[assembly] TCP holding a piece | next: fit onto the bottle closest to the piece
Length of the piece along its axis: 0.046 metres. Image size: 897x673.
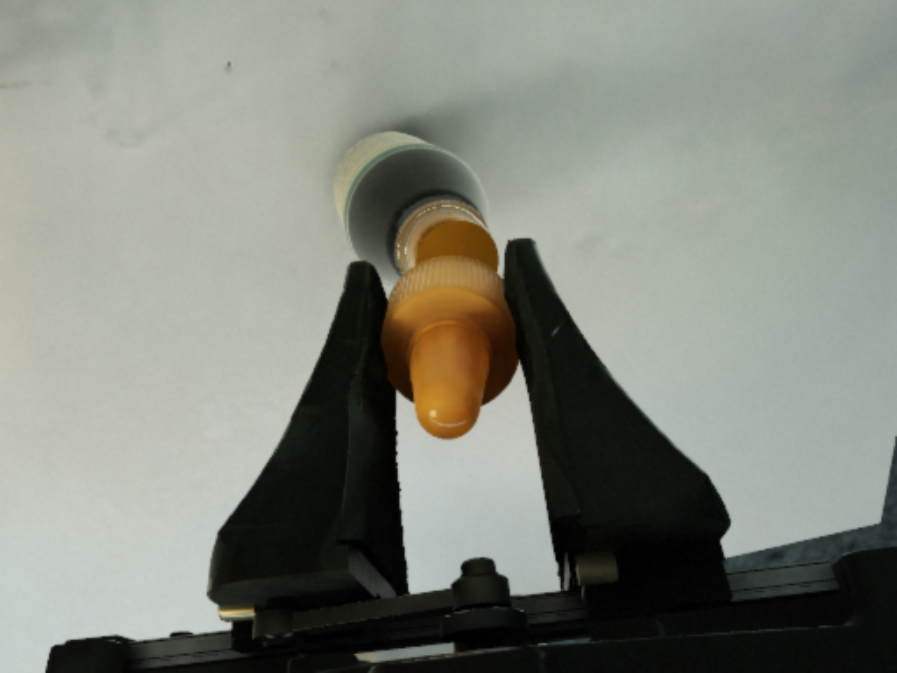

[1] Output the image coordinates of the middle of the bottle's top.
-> (457, 263)
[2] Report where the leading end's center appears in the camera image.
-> (451, 317)
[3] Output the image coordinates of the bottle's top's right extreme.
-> (499, 261)
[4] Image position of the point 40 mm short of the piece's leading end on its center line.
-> (447, 404)
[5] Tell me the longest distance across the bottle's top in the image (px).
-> 86 px
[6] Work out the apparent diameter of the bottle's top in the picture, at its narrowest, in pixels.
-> 80 px
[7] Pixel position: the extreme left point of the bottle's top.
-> (415, 265)
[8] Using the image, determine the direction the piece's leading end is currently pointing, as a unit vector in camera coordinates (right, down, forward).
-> [0.02, -0.42, 0.91]
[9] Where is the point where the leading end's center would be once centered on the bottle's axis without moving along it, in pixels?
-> (496, 306)
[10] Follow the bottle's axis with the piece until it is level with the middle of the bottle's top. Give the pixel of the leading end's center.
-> (420, 272)
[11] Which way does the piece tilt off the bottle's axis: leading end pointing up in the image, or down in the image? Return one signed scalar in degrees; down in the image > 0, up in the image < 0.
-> -4.3
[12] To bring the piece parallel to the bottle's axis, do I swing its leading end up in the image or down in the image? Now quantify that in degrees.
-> down, 4.3 degrees
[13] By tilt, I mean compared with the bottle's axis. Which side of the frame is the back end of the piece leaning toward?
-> Left
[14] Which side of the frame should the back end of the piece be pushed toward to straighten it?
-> Right
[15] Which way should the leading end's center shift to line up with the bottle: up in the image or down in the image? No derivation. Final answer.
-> up
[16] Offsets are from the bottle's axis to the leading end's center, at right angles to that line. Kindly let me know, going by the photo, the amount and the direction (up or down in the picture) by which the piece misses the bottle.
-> Down, 2 mm
